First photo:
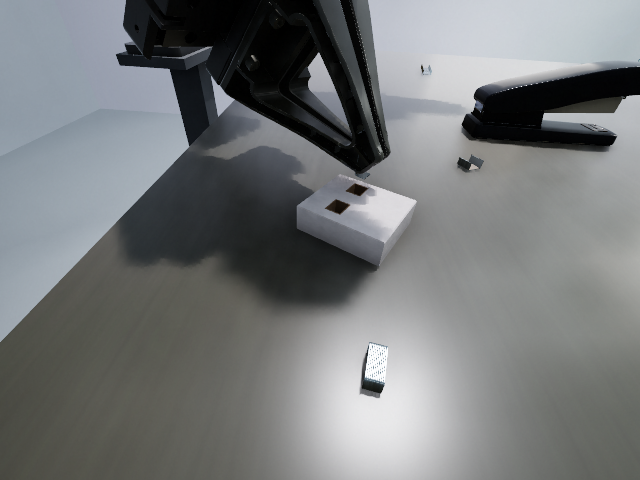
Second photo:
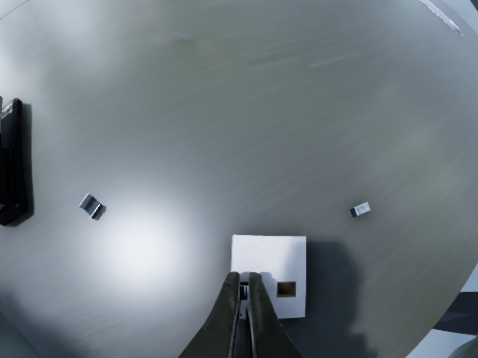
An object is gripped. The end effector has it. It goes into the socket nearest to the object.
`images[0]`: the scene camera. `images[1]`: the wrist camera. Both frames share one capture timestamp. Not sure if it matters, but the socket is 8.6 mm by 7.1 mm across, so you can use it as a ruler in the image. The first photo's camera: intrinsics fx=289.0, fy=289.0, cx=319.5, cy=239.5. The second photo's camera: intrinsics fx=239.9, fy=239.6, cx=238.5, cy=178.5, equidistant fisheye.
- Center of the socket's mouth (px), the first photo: (357, 189)
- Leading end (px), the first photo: (362, 175)
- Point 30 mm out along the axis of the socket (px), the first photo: (366, 128)
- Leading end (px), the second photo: (243, 291)
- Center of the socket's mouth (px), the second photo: (249, 289)
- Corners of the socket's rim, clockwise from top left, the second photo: (240, 282), (258, 283), (257, 296), (240, 296)
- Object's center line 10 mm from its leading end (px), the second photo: (243, 292)
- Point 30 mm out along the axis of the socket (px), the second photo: (257, 298)
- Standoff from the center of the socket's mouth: 6.5 mm
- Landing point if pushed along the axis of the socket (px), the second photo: (242, 289)
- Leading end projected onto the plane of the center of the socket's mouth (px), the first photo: (360, 186)
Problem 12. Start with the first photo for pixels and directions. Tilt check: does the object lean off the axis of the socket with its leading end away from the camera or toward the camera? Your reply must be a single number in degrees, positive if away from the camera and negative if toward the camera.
-2.4
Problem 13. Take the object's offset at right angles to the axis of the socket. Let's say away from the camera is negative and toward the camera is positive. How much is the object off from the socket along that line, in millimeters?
-3.1 mm
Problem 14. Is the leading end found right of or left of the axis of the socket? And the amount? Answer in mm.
Right, 1.3 mm
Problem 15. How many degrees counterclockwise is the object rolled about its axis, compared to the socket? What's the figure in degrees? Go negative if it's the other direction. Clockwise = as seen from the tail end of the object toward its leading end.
2.0
